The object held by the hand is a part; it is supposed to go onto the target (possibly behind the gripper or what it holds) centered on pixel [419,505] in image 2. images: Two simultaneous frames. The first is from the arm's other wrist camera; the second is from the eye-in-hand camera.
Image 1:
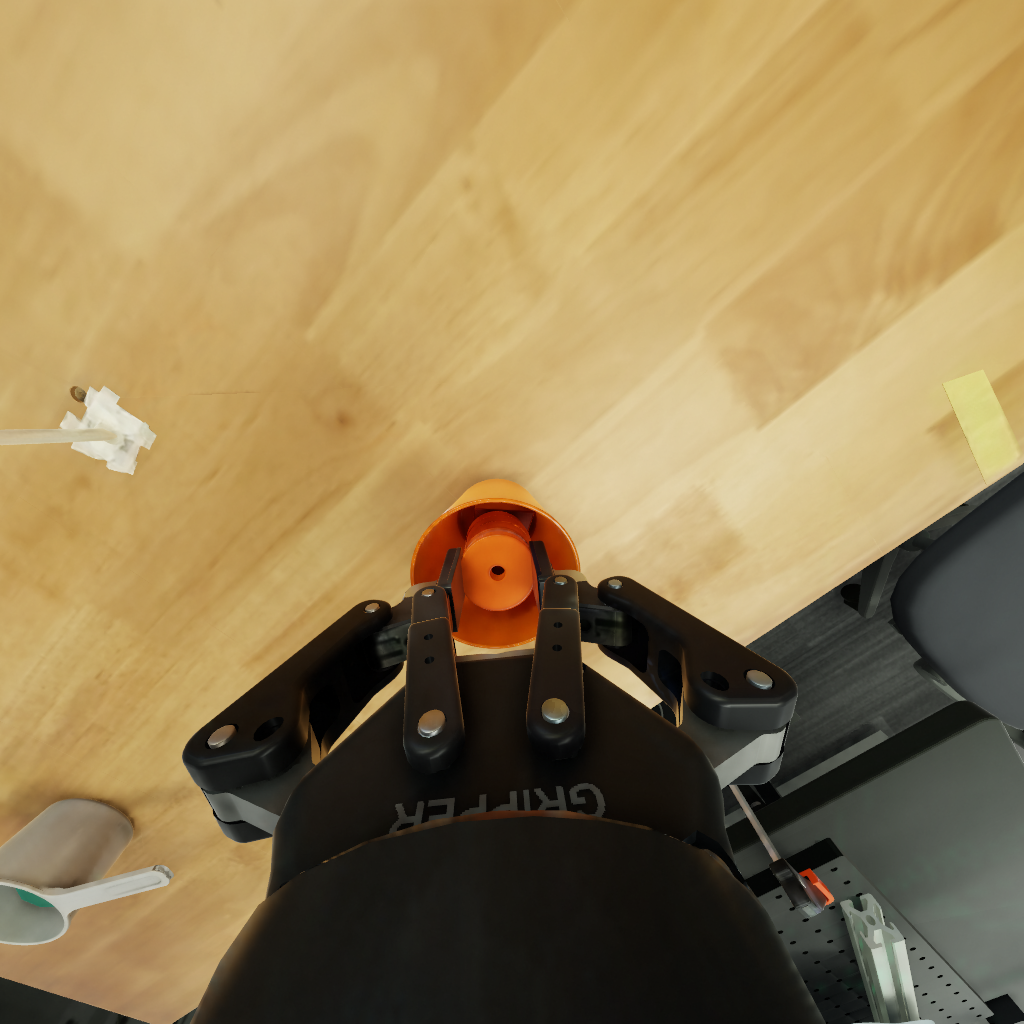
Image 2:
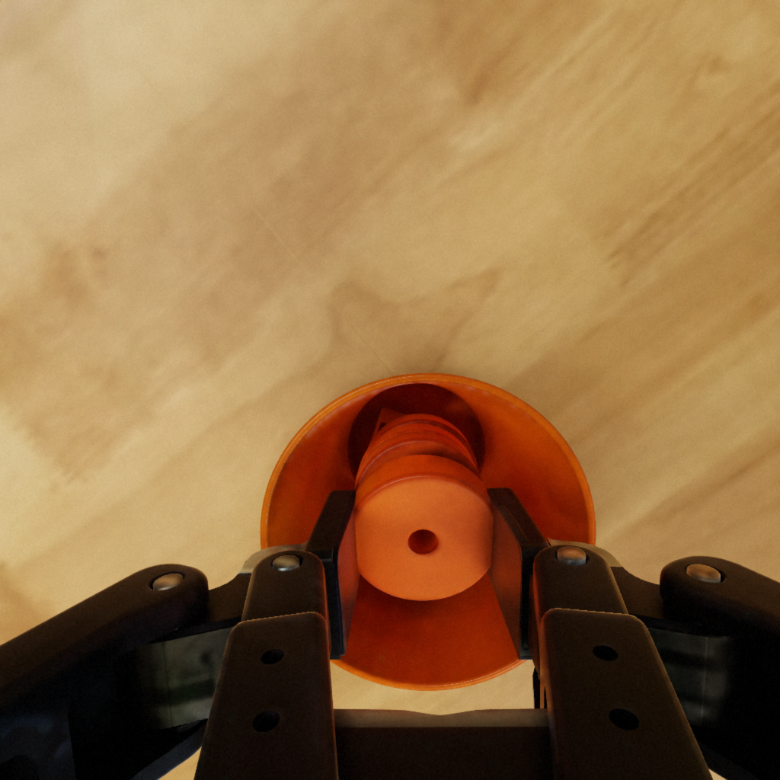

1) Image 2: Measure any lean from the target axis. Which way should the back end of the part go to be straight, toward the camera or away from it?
Toward the camera, by 13.0°.
